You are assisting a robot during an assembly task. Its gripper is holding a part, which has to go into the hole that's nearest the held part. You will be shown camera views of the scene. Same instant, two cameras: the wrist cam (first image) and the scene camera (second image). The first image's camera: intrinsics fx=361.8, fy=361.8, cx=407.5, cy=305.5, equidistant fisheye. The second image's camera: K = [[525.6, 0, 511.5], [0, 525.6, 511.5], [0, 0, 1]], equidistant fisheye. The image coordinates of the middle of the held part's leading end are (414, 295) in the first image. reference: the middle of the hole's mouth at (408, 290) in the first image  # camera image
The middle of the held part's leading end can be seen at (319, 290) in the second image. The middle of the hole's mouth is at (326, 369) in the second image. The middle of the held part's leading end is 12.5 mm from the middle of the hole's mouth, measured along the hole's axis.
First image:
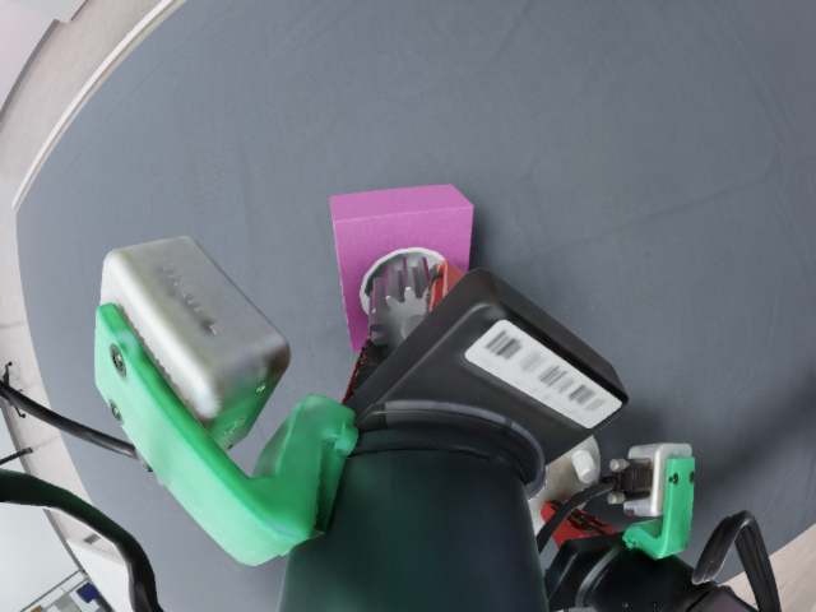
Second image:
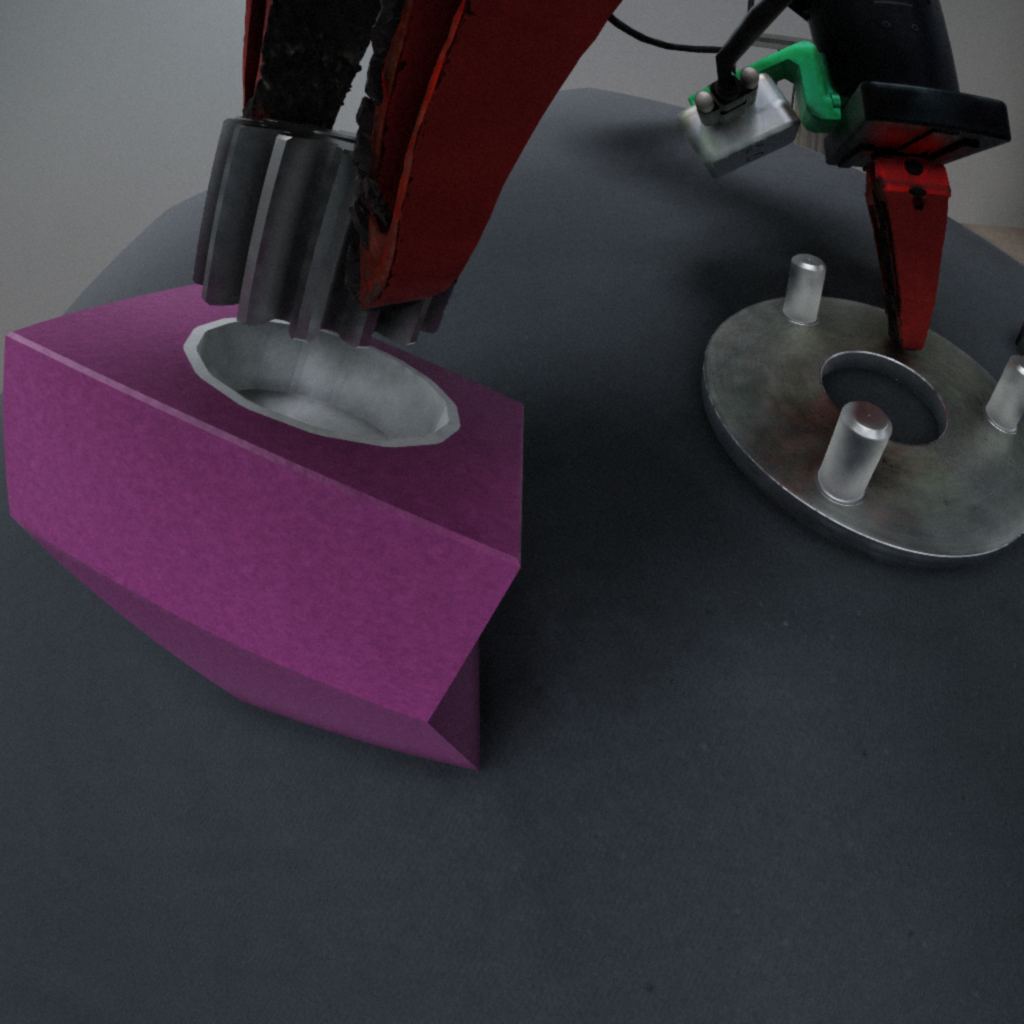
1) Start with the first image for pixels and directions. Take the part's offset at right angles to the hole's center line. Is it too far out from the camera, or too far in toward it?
Too far in toward the camera, 5.8 mm.
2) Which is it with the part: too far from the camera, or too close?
Too close to the camera, 5.8 mm.
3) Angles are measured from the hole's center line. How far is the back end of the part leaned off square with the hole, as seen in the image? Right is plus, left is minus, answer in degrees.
-9°
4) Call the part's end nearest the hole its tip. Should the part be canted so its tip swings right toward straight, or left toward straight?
Left
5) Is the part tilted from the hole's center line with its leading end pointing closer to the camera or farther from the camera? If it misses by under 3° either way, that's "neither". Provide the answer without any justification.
farther
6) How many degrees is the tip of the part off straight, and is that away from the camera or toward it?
5°, away from the camera
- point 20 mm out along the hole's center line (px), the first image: (418, 314)
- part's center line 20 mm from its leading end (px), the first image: (417, 321)
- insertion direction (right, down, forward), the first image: [-0.23, -0.60, 0.76]
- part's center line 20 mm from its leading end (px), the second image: (352, 174)
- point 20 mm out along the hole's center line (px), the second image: (367, 260)
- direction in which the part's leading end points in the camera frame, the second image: [-0.38, 0.72, 0.58]
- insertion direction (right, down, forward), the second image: [-0.43, 0.79, 0.43]
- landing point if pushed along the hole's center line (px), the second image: (296, 357)
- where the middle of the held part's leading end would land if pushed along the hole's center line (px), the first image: (408, 281)
